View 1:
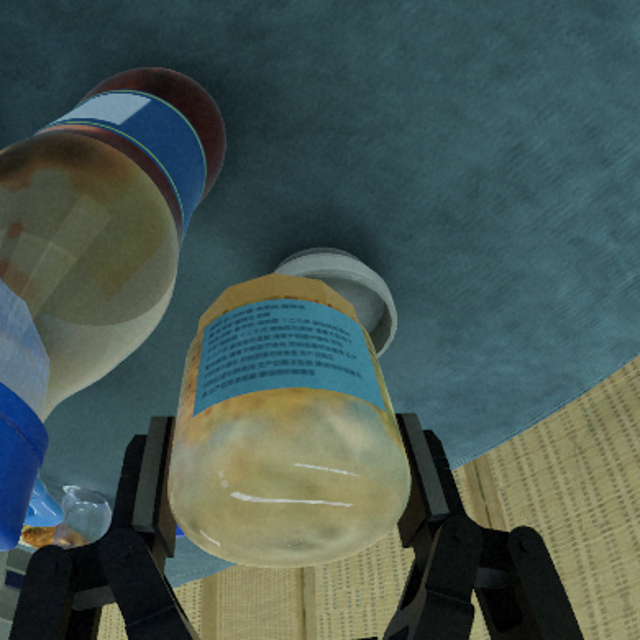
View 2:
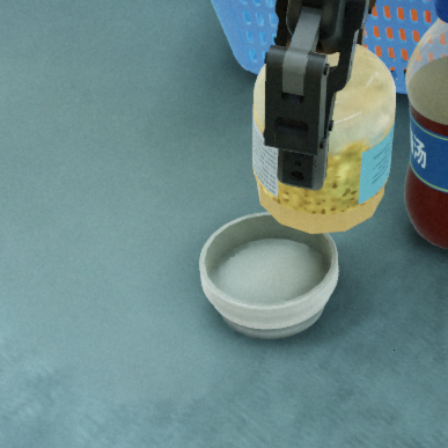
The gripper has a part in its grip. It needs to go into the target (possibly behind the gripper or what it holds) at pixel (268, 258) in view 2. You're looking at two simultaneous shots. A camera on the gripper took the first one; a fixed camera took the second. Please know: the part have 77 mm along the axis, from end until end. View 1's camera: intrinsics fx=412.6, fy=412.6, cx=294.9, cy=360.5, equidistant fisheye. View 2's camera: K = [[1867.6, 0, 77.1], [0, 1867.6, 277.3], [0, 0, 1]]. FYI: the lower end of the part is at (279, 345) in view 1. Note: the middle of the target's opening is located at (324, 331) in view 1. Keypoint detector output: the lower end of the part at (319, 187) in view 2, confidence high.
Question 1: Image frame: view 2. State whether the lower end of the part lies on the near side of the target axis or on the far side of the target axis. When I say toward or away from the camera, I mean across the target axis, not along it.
Far side
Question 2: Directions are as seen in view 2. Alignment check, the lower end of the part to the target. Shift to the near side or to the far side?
Near side
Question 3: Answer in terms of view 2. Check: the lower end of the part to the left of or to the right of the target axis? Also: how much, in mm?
Right, 28.1 mm
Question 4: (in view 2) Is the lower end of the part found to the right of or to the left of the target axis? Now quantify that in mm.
Right, 28.1 mm
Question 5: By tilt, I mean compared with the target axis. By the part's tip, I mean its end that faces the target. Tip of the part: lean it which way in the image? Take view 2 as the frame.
Right
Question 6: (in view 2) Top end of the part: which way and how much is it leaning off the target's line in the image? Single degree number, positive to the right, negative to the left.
4.2°
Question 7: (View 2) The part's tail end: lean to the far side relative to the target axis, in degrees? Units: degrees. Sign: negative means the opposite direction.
-4.3
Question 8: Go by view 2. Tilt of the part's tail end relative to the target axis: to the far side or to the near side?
Near side
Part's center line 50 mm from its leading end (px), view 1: (287, 457)
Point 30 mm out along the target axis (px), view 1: (329, 380)
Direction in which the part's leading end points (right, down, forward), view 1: [-0.07, -0.68, 0.73]
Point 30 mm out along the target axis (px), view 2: (264, 214)
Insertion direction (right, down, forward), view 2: [0.13, 0.71, 0.69]
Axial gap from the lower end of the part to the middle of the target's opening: 32.2 mm
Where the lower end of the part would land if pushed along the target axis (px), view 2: (322, 234)
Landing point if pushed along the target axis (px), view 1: (280, 291)
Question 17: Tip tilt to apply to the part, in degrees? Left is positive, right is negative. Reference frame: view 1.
-3.5°
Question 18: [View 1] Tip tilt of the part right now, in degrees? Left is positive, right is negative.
+3.5°
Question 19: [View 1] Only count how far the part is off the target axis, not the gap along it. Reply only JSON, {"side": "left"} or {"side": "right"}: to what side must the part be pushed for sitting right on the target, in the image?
{"side": "right"}
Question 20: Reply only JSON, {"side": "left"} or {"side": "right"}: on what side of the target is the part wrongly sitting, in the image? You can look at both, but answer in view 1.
{"side": "left"}
